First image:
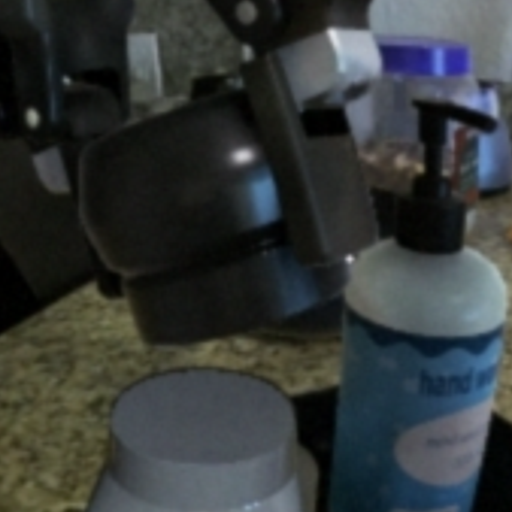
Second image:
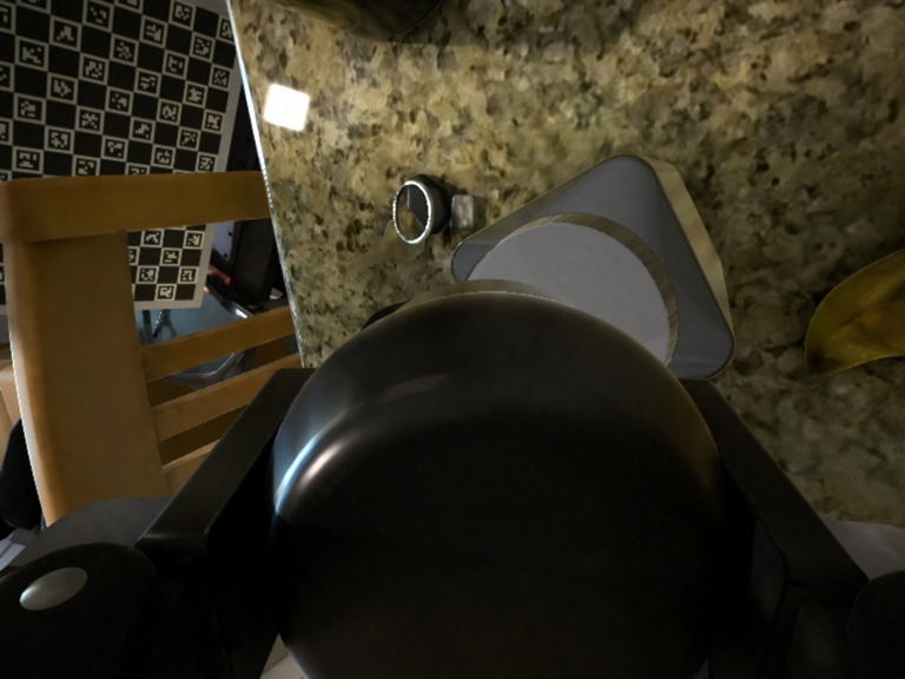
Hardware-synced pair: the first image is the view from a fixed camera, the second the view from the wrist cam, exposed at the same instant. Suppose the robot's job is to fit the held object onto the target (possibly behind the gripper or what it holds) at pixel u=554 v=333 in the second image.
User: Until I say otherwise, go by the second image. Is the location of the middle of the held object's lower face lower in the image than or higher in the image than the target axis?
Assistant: lower
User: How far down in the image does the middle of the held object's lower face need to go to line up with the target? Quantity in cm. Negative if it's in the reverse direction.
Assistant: -0.9
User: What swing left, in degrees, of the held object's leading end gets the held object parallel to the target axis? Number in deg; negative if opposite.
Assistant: -20
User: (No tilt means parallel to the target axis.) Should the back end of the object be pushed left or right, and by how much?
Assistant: Left, 20°
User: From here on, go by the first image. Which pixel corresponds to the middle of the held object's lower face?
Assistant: (246, 306)
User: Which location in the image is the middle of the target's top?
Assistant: (202, 410)
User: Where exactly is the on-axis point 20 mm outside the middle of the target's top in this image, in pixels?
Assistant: (200, 327)
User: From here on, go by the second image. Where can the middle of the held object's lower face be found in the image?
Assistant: (488, 418)
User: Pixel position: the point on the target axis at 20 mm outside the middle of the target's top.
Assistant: (524, 364)
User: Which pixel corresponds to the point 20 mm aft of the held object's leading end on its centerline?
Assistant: (488, 481)
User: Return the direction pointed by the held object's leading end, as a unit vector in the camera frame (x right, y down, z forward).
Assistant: [0.06, -0.28, 0.96]
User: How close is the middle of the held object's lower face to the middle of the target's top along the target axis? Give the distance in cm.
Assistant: 2.2 cm
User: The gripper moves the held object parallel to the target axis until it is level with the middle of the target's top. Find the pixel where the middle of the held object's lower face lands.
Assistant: (526, 375)
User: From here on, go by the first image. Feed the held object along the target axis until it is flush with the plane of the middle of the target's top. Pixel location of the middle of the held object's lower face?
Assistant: (245, 400)
